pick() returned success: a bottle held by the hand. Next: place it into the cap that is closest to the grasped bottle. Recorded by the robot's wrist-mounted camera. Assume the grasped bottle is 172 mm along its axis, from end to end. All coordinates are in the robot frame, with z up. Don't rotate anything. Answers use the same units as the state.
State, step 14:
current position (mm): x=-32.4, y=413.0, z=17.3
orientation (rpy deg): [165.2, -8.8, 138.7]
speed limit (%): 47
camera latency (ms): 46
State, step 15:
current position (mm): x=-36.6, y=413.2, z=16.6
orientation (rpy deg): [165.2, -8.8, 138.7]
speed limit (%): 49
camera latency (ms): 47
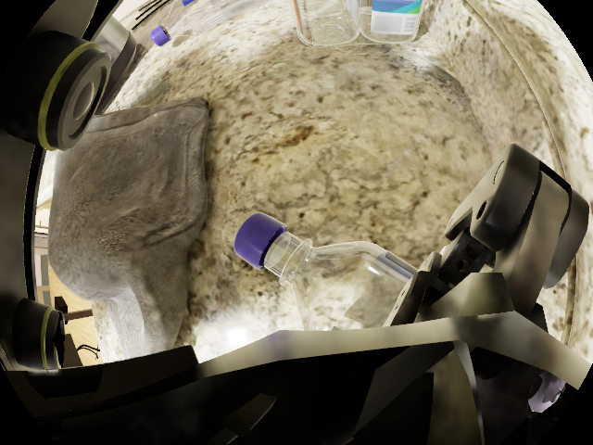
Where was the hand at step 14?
x=-32.4, y=413.0, z=17.3
